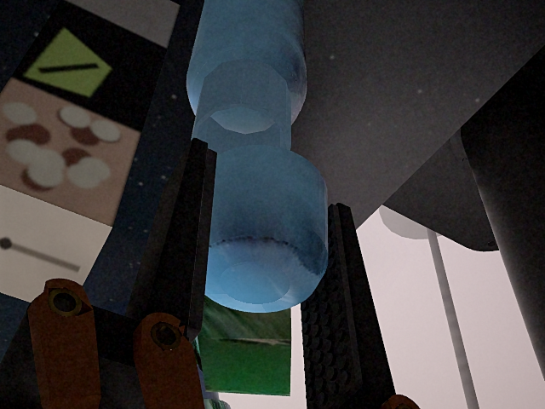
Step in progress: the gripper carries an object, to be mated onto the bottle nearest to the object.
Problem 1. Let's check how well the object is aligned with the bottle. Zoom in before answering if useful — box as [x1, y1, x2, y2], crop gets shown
[70, 40, 340, 310]
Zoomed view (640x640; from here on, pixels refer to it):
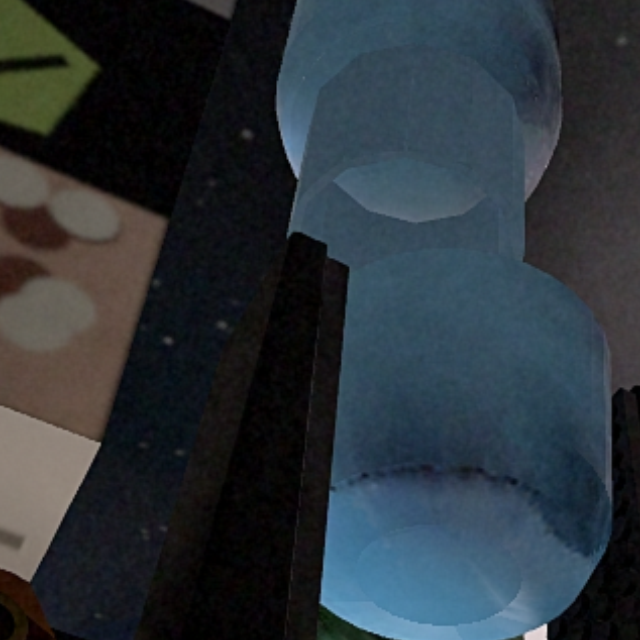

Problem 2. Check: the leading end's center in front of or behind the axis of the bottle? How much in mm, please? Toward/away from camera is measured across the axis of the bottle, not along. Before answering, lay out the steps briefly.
Leading end at (454, 366), bottle at (405, 252)
Gap along the axis ≈ 26.5 mm
Pushed straight on, it lands at (461, 243)
Its miss has a component of 13.5 px toward the viewer
Scale that way ≈ 5.93 px/mm
Offset = 13.5 / 5.93 = 2.3 mm
Answer: 2.3 mm in front

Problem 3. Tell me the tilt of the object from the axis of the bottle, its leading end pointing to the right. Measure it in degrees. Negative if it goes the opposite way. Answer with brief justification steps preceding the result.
Leading end at (454, 366)
30 mm back along its center line: (440, 559)
If it were straight, that would be at (445, 543)
The difference has a component of 3.8 px to the left
At about 9.1 px/mm, that's 3.8 / 9.1 = 0.4 mm
Its rear end leans asin(0.4 / 30) = 1° that way, so its leading end points to the right
Answer: +1

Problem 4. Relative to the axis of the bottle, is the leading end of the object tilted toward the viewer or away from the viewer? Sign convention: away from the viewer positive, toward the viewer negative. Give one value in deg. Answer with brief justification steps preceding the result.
Leading end at (454, 366)
30 mm back along its center line: (440, 559)
If it were straight, that would be at (445, 543)
The difference has a component of 17.2 px away from the viewer
At about 6.25 px/mm, that's 17.2 / 6.25 = 2.8 mm
Its rear end leans asin(2.8 / 30) = 5° that way, so its leading end points toward the viewer
Answer: -5

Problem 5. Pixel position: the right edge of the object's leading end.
(609, 380)

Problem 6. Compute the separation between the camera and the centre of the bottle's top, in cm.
21.2 cm

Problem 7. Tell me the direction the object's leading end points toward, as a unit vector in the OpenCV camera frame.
[0.04, -0.72, 0.69]
